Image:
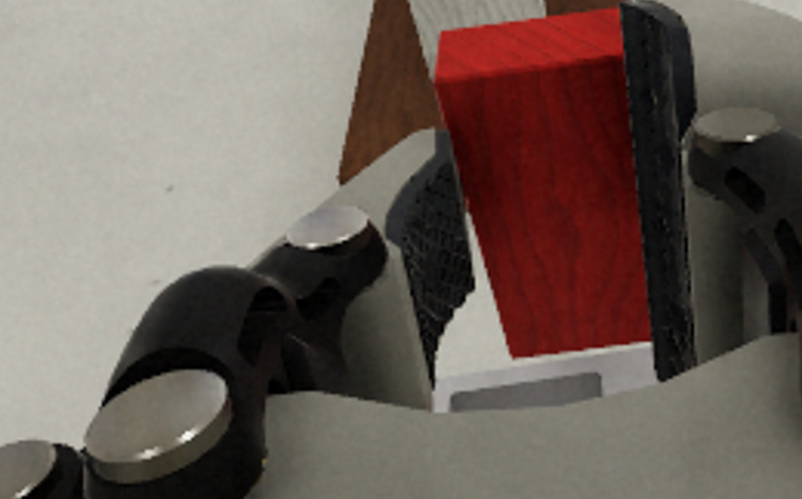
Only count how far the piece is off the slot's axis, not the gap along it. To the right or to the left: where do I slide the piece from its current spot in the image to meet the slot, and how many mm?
To the left, 14 mm
